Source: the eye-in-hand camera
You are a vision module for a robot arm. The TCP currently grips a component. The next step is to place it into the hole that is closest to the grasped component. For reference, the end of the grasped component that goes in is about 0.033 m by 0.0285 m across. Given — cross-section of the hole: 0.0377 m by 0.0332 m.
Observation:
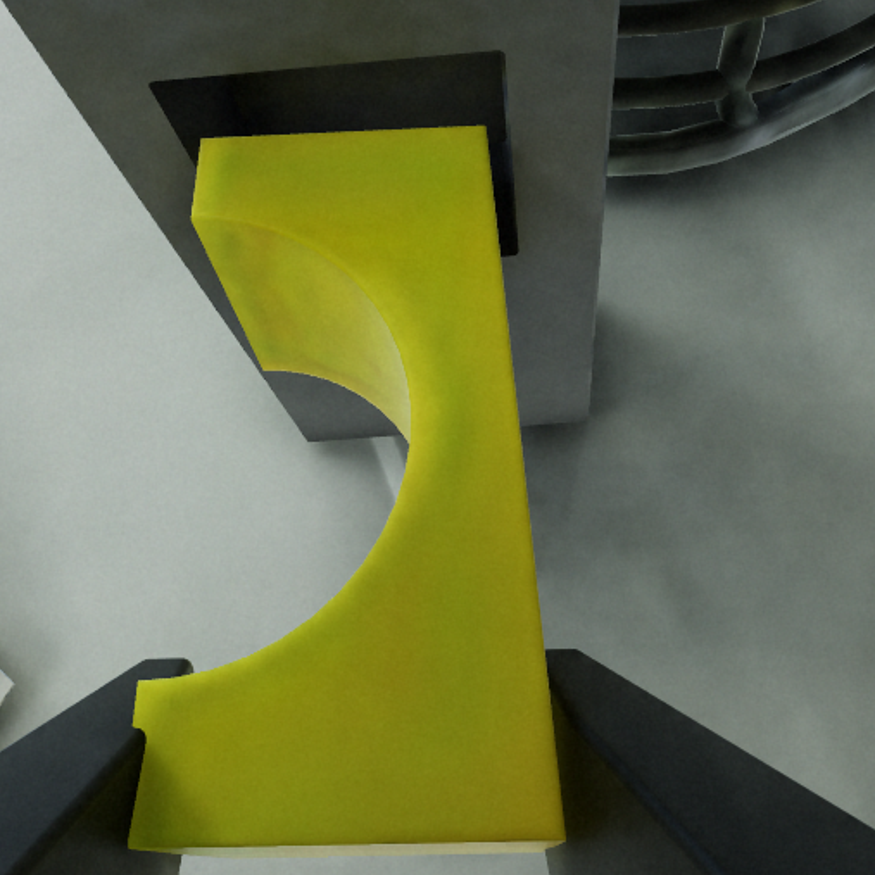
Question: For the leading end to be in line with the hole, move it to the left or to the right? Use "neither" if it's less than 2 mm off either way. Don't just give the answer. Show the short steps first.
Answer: Leading end at (361, 221), hole at (359, 181)
Gap along the axis ≈ 1.3 mm
Pushed straight in, it lands at (361, 212)
Its miss has a component of 2.4 px to the right
Scale that way ≈ 8.97 px/mm
Offset = 2.4 / 8.97 = 0.3 mm
So: neither

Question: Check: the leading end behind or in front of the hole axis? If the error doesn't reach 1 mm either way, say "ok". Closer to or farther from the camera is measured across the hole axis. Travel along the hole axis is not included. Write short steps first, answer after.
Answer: Leading end at (361, 221), hole at (359, 181)
Gap along the axis ≈ 1.3 mm
Pushed straight in, it lands at (361, 212)
Its miss has a component of 31.1 px away from the viewer
Scale that way ≈ 5.22 px/mm
Offset = 31.1 / 5.22 = 6.0 mm
So: Behind

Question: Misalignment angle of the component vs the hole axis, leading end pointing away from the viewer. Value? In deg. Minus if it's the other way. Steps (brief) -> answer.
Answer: If it were straight, the component would be seen about 56° from end-on
It's seen about 53° from end-on
Its back end leans 56 - 53 = 3° toward the viewer, so its leading end points away from the viewer
So: 3

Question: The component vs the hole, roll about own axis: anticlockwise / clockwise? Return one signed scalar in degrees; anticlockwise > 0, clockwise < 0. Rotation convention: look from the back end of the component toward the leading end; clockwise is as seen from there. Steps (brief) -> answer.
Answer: Across its leading end, its midline runs from (238, 231) to (487, 212)
Matched to the hole, that would run from (240, 235) to (486, 207)
So it's rolled about 4° clockwise
So: -4

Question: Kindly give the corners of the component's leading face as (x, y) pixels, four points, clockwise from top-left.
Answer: (200, 135), (486, 111), (488, 290), (268, 305)

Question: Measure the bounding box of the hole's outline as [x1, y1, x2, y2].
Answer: [147, 37, 519, 280]
